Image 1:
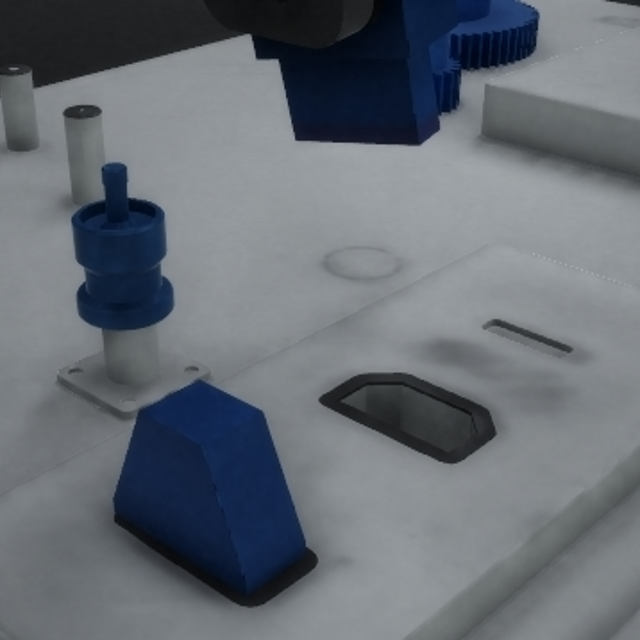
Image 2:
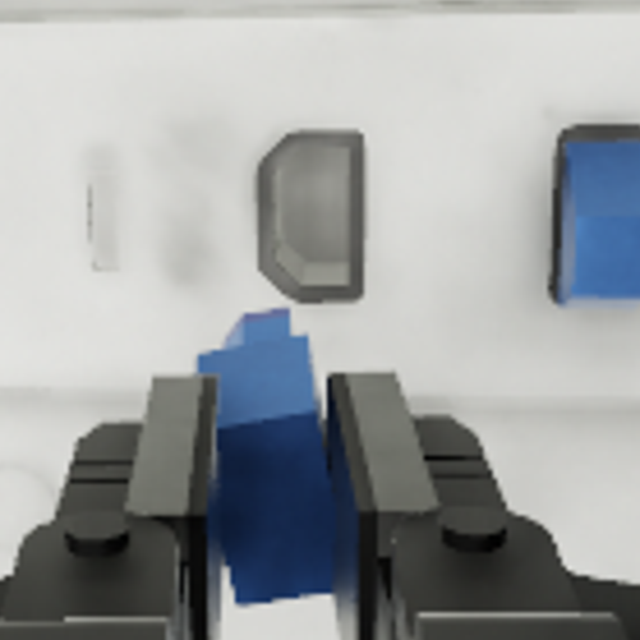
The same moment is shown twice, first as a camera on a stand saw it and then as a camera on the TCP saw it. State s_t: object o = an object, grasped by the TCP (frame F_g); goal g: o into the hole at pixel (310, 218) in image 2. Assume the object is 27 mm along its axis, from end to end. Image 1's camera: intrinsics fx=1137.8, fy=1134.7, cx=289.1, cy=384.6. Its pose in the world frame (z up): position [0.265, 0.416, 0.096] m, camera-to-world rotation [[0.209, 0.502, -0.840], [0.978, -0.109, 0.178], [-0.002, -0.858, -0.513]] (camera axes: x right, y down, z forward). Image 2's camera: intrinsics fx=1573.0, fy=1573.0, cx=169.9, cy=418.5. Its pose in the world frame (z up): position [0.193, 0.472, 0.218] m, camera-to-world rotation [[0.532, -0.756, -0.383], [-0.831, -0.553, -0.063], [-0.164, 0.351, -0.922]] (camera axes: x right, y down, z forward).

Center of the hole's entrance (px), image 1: [413, 410]
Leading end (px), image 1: [371, 132]
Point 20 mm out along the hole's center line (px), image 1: [422, 273]
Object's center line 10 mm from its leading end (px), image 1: [357, 52]
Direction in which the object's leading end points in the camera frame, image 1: [0.20, 0.85, 0.49]
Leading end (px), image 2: [268, 381]
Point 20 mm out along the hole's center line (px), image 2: [296, 257]
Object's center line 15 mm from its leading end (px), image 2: [271, 449]
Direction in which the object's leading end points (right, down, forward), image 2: [0.03, -0.49, 0.87]
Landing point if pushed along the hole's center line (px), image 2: [296, 295]
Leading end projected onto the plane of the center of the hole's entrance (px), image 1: [362, 377]

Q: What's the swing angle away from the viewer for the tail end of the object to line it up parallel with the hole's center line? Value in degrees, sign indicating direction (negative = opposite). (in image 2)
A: -6

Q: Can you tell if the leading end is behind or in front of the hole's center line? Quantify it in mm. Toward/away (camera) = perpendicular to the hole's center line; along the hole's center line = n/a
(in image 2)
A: 10.6 mm behind

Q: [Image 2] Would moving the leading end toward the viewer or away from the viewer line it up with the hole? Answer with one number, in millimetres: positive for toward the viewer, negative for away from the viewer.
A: +10.6

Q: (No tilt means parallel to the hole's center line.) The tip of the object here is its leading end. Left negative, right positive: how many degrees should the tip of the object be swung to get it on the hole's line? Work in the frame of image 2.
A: 10°

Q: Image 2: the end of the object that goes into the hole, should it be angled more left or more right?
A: right
